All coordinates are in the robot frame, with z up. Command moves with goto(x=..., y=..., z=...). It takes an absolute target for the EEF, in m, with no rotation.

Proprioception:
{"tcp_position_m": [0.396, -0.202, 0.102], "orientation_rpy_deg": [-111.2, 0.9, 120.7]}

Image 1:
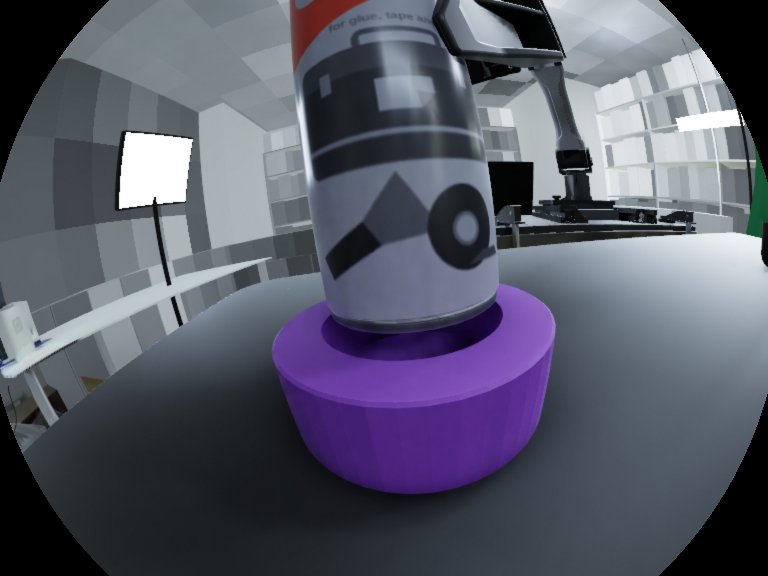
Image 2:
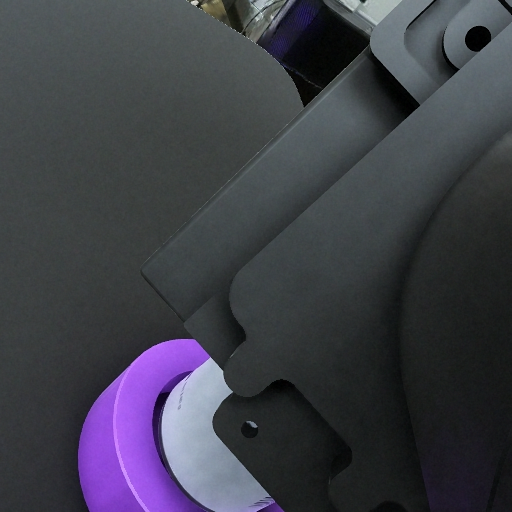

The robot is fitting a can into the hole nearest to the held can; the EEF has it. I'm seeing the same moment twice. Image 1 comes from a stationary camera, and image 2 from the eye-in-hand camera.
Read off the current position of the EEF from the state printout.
[0.396, -0.202, 0.102]
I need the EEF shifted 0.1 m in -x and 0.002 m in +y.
goto(x=0.296, y=-0.200, z=0.102)
